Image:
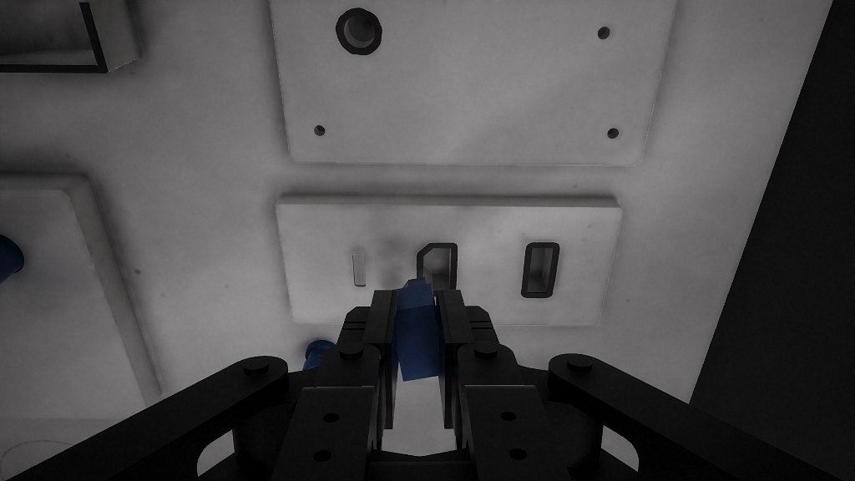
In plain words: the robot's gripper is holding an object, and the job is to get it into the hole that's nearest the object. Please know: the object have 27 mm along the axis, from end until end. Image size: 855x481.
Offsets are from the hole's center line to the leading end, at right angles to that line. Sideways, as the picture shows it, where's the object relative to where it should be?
Too far left
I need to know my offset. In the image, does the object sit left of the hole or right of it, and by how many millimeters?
Left of it, 6 mm
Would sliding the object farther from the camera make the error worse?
No
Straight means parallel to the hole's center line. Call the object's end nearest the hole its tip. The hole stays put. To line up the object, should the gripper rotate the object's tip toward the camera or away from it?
Rotate the tip 15° toward the camera.
